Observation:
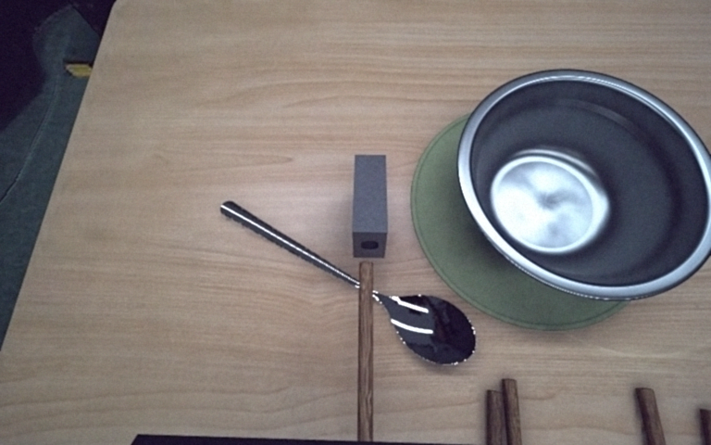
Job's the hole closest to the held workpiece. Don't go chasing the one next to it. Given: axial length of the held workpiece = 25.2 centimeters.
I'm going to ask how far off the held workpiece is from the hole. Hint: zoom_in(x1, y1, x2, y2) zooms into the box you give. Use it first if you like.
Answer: zoom_in(300, 220, 420, 340)
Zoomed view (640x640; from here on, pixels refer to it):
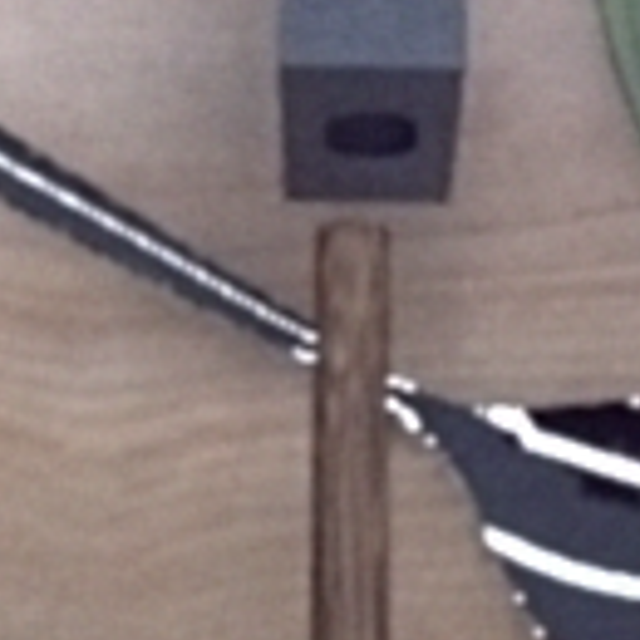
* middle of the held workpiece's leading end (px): (352,229)
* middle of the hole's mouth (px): (370,135)
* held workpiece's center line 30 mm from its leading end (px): (350,545)
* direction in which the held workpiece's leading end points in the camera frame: [0.02, -0.89, 0.45]
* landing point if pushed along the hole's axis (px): (353,134)

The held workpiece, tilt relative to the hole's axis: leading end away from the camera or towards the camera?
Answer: towards

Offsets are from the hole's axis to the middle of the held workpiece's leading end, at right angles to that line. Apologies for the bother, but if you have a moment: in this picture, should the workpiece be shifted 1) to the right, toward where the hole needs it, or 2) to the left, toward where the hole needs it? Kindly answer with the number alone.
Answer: 1

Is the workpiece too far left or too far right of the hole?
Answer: left
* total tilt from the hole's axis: 6°
